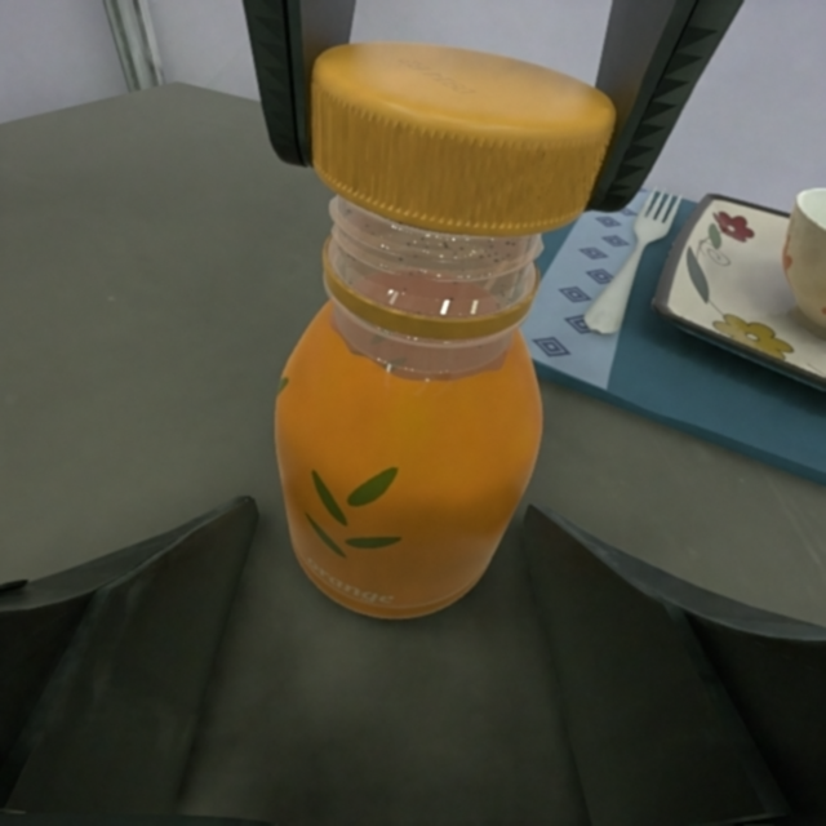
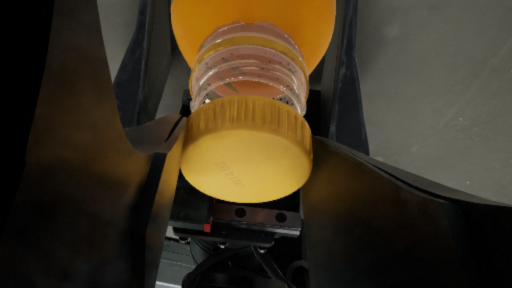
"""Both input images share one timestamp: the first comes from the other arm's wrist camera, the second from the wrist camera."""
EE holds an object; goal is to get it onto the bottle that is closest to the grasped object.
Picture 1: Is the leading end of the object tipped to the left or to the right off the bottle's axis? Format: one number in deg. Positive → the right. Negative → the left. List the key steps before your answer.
Leading end at (451, 171)
10 mm back along its center line: (464, 92)
If it were straight, that would be at (464, 92)
The difference has a component of 0.8 px to the right
At about 7.49 px/mm, that's 0.8 / 7.49 = 0.1 mm
Its tail end leans asin(0.1 / 10) = 1° that way, so its leading end points to the left
Answer: -1
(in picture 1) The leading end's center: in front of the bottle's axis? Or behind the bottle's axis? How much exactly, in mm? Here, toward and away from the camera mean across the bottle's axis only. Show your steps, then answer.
Picture 1: leading end at (451, 171), bottle at (442, 189)
Picture 2: leading end at (247, 139), bottle at (247, 118)
Let g be the gap along the axis, d the offset away from picture 1's camera, and s the offset to the right in picture 1
s ≈ 0.9 mm
In picture 1 it looks 2.6 mm out along the axis: 0.94 g + 0.34 d = 2.6
In picture 2 it looks 6.9 mm out along the axis: 0.74 g - 0.67 d + 0.09 s = 6.9
Solving: g = 4.6 mm, d = -5.1 mm
Answer: in front, 5.1 mm
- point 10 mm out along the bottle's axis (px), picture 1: (453, 120)
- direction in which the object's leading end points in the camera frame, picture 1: [-0.12, 0.68, 0.73]
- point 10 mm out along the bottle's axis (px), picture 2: (246, 142)
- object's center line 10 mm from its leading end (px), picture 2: (245, 165)
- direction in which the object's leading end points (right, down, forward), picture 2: [0.02, -0.79, 0.62]
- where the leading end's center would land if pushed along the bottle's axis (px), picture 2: (247, 128)
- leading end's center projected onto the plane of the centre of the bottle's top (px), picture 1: (446, 203)
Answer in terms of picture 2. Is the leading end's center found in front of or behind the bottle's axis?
behind
